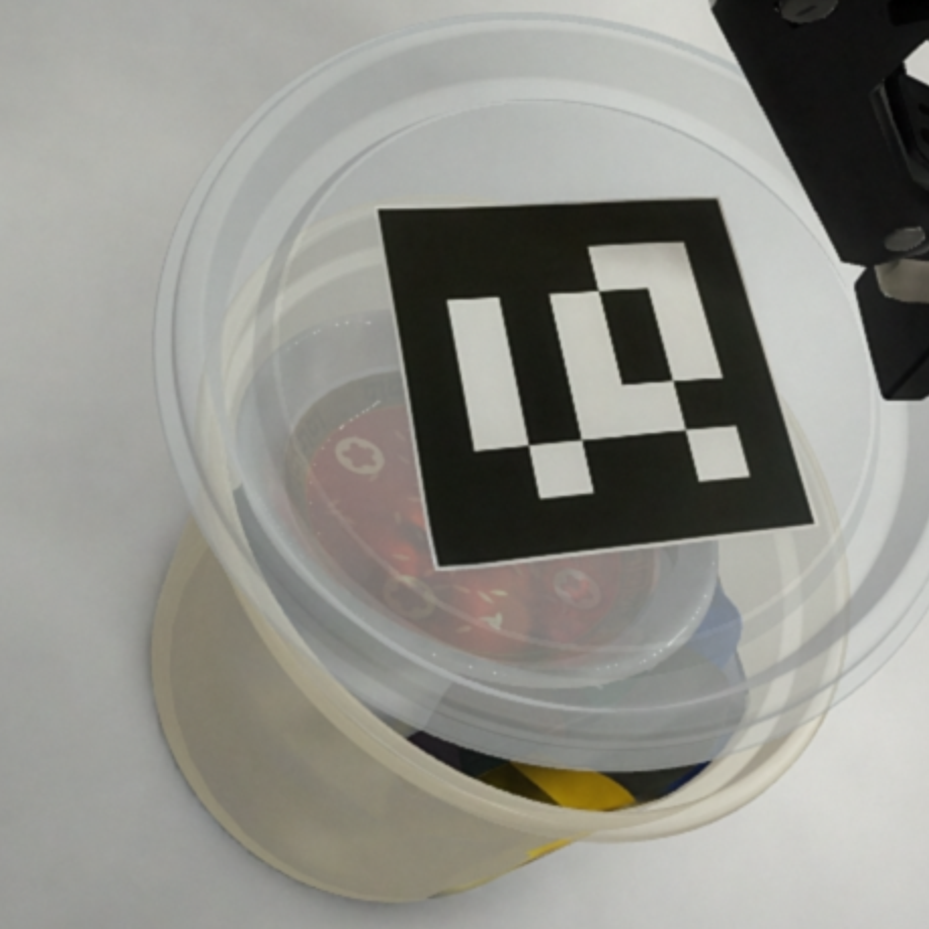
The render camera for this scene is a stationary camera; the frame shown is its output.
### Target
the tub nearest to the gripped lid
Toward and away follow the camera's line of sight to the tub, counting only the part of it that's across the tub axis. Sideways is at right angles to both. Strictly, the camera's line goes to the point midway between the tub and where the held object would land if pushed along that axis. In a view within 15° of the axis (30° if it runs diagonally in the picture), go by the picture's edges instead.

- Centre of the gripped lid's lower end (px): (583, 358)
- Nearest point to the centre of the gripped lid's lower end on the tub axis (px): (635, 387)
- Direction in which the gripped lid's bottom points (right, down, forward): [-0.28, 0.52, 0.81]
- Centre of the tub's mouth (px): (561, 469)
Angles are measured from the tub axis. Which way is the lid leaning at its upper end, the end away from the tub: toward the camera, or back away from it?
Toward the camera
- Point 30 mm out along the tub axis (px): (657, 364)
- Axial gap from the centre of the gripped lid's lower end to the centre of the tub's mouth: 23.7 mm
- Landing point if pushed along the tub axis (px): (511, 442)
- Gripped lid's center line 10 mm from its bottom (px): (600, 326)
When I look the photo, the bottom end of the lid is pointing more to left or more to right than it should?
right
